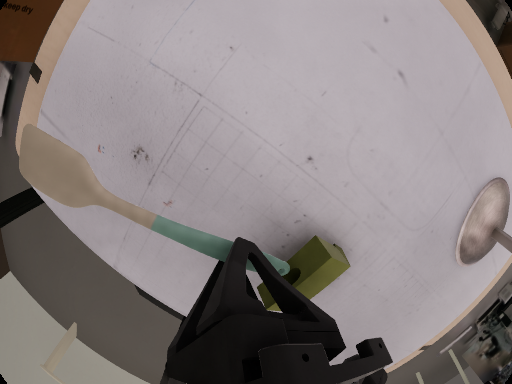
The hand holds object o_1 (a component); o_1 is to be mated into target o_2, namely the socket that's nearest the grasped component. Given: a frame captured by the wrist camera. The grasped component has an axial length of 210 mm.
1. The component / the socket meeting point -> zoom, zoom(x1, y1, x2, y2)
zoom(250, 220, 350, 320)
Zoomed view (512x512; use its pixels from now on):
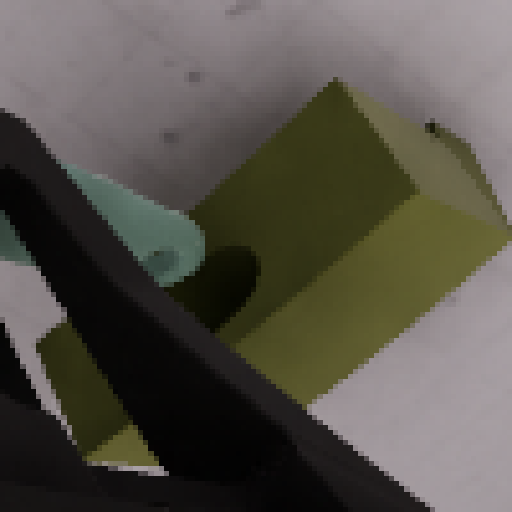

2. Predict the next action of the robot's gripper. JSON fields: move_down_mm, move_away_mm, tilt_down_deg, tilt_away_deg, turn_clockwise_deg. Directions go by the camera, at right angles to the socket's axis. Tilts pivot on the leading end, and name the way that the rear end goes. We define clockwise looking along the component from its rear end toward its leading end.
{"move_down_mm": 5.1, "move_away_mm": 3.7, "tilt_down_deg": 0, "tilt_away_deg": -12, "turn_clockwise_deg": 0}

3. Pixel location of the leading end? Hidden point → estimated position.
(195, 262)

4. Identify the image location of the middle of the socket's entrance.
(204, 298)

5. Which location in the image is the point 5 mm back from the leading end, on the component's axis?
(172, 255)

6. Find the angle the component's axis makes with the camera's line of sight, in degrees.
49°

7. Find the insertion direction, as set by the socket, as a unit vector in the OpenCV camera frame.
[0.68, 0.43, 0.59]

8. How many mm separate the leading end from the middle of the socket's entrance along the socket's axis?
9.8 mm

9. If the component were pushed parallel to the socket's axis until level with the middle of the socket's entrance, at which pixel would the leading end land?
(230, 272)
